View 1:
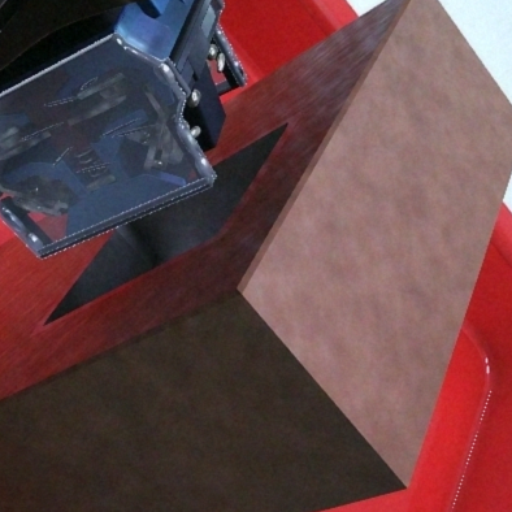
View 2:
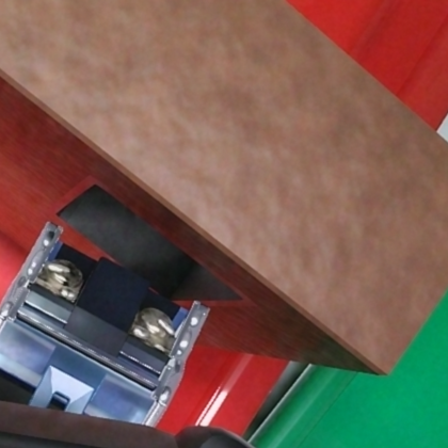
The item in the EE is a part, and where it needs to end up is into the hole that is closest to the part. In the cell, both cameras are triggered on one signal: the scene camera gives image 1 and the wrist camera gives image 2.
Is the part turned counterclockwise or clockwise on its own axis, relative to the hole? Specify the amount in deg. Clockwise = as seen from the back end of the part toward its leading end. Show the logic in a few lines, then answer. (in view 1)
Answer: Across its leading end, its midline runs from (67,203) to (233,128)
Matched to the hole, that would run from (72,194) to (229,137)
So it's rolled about 9° counterclockwise
Final answer: counterclockwise, 9 degrees

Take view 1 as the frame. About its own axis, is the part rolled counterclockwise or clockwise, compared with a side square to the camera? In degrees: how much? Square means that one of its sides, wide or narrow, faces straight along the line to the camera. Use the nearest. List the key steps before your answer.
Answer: Across its leading end, its midline runs from (67,203) to (233,128)
Square to the camera, that would run from (63,229) to (230,105)
So it's rolled about 31° clockwise
Final answer: clockwise, 31 degrees

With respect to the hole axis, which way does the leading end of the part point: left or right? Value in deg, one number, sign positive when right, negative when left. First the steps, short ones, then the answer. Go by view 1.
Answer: Leading end at (146,167)
20 mm back along its center line: (64,56)
If it were straight, that would be at (54,59)
The difference has a component of 8.8 px right
At about 7.27 px/mm, that's 8.8 / 7.27 = 1.2 mm
Its back end leans asin(1.2 / 20) = 3° that way, so its leading end points left
Final answer: -3

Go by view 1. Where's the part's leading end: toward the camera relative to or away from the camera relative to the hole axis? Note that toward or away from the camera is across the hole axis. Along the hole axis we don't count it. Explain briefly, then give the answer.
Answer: View 1: leading end at (146,167), hole at (163,225)
View 2: leading end at (111,287), hole at (137,251)
Let g be the gap along the axis, d the offset away from view 1's camera, and s the offset to the right in view 1
s ≈ 3.6 mm
In view 1 it looks 8.0 mm out along the axis: 0.97 g + 0.22 d = 8.0
In view 2 it looks -0.1 mm across the axis (right is positive): -0.86 d - 0.52 s = -0.1
Solving: g = 8.7 mm, d = -2.1 mm
Final answer: toward

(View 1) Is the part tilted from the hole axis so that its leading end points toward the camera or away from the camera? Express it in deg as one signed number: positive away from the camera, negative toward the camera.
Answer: 11

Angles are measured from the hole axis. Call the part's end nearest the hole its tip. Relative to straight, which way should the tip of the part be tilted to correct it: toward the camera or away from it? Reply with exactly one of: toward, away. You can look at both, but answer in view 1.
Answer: toward
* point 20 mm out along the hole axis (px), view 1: (75,122)
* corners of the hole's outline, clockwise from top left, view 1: (123,218), (291,119), (218,234), (39,328)
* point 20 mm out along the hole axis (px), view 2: (72,342)
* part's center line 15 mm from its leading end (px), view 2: (71,363)
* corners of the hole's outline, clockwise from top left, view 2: (54,214), (95,182), (246,300), (168,300)
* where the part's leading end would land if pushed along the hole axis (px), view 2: (140,246)
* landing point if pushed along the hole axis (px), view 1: (184,212)

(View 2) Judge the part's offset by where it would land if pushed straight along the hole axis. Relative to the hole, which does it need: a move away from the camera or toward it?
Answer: away

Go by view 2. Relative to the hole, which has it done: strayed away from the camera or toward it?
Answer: toward
